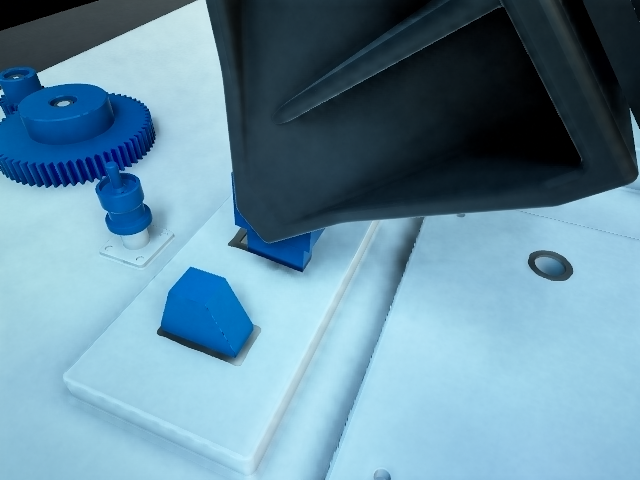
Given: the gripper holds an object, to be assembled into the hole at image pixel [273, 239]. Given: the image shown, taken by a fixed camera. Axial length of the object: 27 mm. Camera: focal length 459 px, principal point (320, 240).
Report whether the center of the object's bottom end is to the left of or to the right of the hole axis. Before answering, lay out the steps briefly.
Bottom at (281, 252), hole at (273, 239)
Gap along the axis ≈ 8.5 mm
Pushed straight in, it lands at (282, 274)
Its miss has a component of 7.2 px to the right
Scale that way ≈ 3.37 px/mm
Offset = 7.2 / 3.37 = 2.1 mm
Answer: Right
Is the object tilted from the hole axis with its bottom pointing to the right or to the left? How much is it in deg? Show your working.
Bottom at (281, 252)
10 mm back along its center line: (281, 225)
If it were straight, that would be at (279, 224)
The difference has a component of 2.1 px to the right
At about 3.87 px/mm, that's 2.1 / 3.87 = 0.5 mm
Its tail end leans asin(0.5 / 10) = 3° that way, so its bottom points to the left
Answer: Left, 3°
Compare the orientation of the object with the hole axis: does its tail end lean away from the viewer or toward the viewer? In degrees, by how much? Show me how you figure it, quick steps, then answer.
If it were straight, the object would be seen about 46° from end-on
It's seen about 44° from end-on
Its tail end leans 46 - 44 = 2° toward the viewer, so its bottom points away from the viewer
Answer: Toward, 2°
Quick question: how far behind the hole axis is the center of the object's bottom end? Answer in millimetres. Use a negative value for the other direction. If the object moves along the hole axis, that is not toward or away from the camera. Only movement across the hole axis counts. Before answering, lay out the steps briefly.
Bottom at (281, 252), hole at (273, 239)
Gap along the axis ≈ 8.5 mm
Pushed straight in, it lands at (282, 274)
Its miss has a component of 34.7 px toward the viewer
Scale that way ≈ 2.34 px/mm
Offset = 34.7 / 2.34 = 14.8 mm
Answer: -14.8
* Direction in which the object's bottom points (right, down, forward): [-0.08, 0.71, 0.70]
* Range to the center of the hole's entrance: 14.3 cm
